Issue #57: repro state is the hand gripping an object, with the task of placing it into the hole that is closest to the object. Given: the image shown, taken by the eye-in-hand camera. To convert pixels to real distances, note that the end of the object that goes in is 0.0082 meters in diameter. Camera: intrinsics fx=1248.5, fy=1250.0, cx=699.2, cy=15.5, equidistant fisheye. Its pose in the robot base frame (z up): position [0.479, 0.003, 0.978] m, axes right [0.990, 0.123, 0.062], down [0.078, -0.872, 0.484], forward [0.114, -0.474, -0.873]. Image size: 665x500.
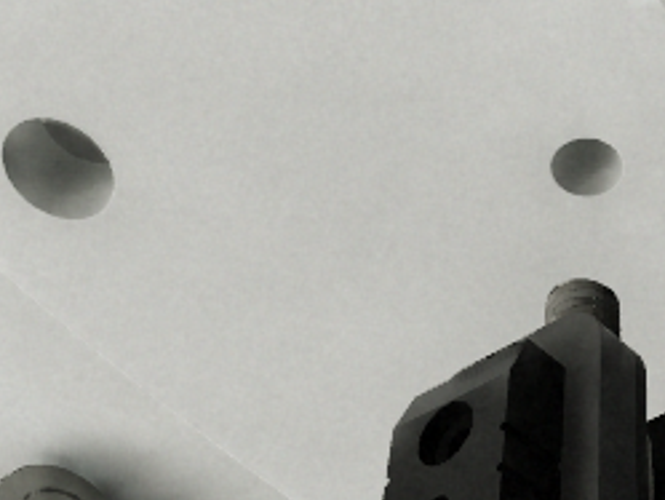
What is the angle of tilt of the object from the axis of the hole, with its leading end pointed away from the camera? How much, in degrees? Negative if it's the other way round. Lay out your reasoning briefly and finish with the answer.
Leading end at [582, 302]
10 mm back along its center line: [583, 368]
If it were straight, that would be at [581, 366]
The difference has a component of 1.9 px farther from the camera
At about 6.69 px/mm, that's 1.9 / 6.69 = 0.3 mm
Its rear end leans asin(0.3 / 10) = 2° that way, so its leading end points closer to the camera
=> -2
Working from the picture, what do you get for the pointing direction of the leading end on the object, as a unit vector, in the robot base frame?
[-0.02, 0.03, -1.00]
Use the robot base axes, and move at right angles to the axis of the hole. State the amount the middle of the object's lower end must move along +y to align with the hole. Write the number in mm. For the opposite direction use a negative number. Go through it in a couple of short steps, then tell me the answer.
Move right ≈ 0.2 mm, along [1.00, 0.05, 0.00]
Move farther from the camera ≈ 0.0 mm, along [0.05, -1.00, 0.00]
y: 0.2 × 0.05 + 0.0 × -1.0 = 0.0 mm
=> 0.0
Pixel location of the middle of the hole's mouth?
[587, 168]
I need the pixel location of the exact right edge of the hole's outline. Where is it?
[622, 169]
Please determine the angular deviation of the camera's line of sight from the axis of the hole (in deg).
36
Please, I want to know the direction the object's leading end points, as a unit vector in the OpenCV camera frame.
[-0.08, -0.51, 0.86]
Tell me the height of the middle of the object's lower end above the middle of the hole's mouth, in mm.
25.5
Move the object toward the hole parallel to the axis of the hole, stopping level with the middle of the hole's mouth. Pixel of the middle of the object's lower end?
[585, 168]
